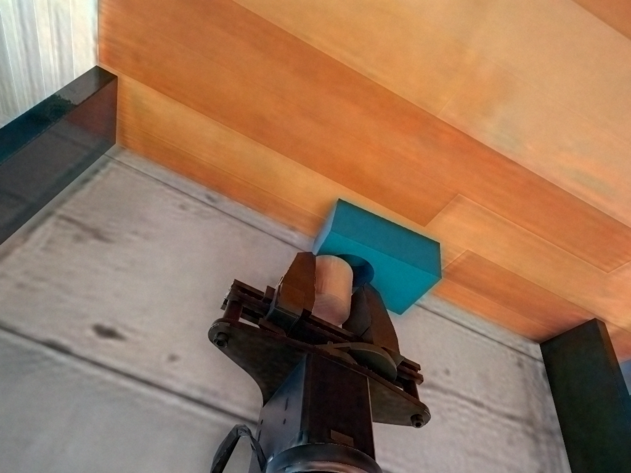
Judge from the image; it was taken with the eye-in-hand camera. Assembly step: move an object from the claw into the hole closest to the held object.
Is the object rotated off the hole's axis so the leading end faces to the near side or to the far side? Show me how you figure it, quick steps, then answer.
If it were straight, the object would be seen about 51° from end-on
It's seen about 45° from end-on
Its rear end leans 51 - 45 = 6° to the near side, so its leading end points to the far side
Answer: Far side
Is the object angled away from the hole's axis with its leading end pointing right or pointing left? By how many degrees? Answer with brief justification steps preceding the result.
Leading end at (328, 272)
20 mm back along its center line: (324, 298)
If it were straight, that would be at (322, 300)
The difference has a component of 2.1 px right
At about 1.83 px/mm, that's 2.1 / 1.83 = 1.1 mm
Its rear end leans asin(1.1 / 20) = 3° that way, so its leading end points left
Answer: 3° left
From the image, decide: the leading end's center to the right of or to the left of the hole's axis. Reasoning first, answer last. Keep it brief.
Leading end at (328, 272), hole at (349, 271)
Gap along the axis ≈ 4.6 mm
Pushed straight in, it lands at (329, 266)
Its miss has a component of 19.8 px left
Scale that way ≈ 1.69 px/mm
Offset = 19.8 / 1.69 = 11.7 mm
Answer: Left
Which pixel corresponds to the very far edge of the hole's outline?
(345, 286)
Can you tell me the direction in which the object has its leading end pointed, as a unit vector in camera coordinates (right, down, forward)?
[0.14, -0.62, 0.77]
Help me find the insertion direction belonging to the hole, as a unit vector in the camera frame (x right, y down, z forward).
[0.20, -0.69, 0.70]
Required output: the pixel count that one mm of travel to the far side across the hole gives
1.1
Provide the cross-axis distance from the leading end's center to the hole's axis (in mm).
11.7
